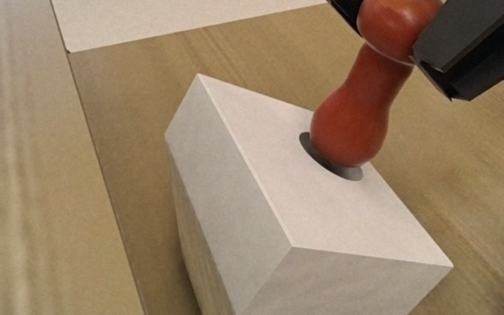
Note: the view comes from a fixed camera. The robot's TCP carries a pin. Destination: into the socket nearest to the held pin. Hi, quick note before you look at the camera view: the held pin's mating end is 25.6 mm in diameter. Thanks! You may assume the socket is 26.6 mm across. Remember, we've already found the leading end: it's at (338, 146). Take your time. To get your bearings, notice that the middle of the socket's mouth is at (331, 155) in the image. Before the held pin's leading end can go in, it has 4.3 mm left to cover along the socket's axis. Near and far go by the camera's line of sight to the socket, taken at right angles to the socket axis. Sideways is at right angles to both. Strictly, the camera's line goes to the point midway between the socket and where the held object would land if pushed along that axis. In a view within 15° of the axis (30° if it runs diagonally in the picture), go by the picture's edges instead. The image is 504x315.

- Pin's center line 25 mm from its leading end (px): (370, 88)
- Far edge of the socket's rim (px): (338, 145)
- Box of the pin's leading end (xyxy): [308, 125, 368, 169]
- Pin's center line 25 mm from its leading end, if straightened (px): (381, 87)
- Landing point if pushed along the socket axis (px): (331, 156)
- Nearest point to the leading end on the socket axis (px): (338, 146)
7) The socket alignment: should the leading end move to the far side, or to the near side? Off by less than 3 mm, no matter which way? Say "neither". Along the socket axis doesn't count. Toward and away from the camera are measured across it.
neither
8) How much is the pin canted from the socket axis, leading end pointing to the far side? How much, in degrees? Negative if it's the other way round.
+14.8
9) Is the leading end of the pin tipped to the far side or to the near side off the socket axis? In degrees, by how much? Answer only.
14.8 degrees to the far side
